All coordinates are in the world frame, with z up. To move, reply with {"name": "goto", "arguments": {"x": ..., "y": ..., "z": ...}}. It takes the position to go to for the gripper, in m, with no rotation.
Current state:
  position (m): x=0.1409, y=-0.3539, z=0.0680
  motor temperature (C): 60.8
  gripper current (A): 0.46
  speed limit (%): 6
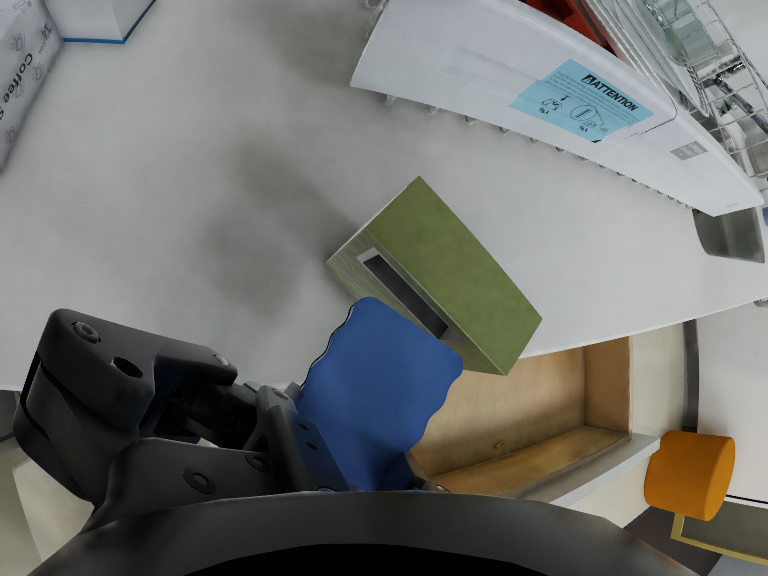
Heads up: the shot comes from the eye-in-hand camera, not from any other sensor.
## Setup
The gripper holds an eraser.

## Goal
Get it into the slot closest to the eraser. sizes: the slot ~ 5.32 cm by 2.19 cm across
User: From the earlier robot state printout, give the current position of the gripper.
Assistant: x=0.1409, y=-0.3539, z=0.0680
